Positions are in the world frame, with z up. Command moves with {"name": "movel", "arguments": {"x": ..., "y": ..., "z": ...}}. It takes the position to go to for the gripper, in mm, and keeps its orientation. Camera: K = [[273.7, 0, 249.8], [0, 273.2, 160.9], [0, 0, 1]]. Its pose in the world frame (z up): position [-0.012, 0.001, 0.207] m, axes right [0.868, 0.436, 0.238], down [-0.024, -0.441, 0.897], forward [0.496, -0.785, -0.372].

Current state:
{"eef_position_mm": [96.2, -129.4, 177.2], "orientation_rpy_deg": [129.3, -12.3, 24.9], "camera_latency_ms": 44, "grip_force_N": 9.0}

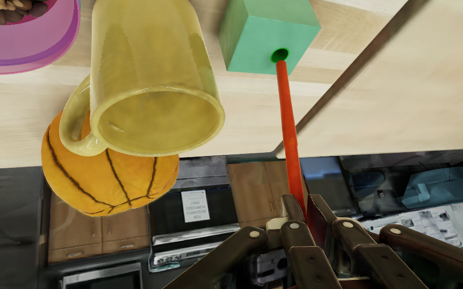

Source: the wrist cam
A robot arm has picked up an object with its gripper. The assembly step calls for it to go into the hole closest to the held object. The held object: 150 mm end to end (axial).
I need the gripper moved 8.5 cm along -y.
{"name": "movel", "arguments": {"x": 96.2, "y": -214.4, "z": 177.2}}

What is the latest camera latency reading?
44 ms
